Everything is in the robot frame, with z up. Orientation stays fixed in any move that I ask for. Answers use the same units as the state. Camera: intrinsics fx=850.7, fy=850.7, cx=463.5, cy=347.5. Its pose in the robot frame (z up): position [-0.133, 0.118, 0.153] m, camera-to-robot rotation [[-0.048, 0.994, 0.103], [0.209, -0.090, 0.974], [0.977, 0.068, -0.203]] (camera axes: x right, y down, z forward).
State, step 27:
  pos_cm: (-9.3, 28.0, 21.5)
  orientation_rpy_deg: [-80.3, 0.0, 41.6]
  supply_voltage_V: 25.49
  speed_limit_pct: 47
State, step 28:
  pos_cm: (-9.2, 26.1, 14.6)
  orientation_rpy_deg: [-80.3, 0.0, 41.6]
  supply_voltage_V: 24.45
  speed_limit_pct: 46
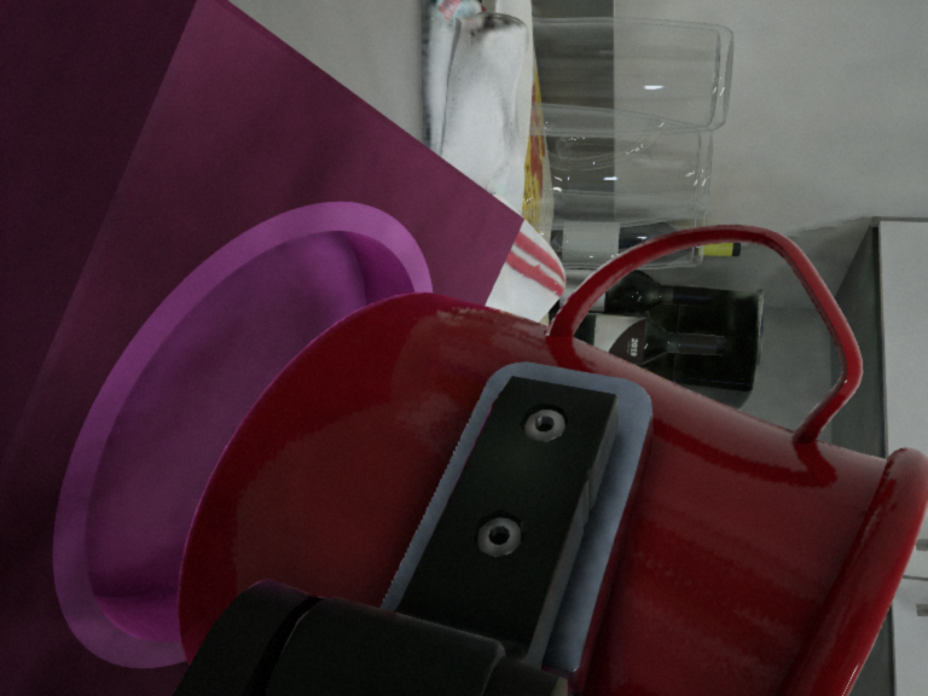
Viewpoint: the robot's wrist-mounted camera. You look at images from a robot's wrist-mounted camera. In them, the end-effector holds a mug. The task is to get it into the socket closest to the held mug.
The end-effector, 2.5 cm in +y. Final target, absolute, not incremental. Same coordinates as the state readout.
(-9.2, 28.6, 14.6)
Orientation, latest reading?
[-80.3, 0.0, 41.6]
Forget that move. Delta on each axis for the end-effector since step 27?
(0.1, -1.9, -6.9)
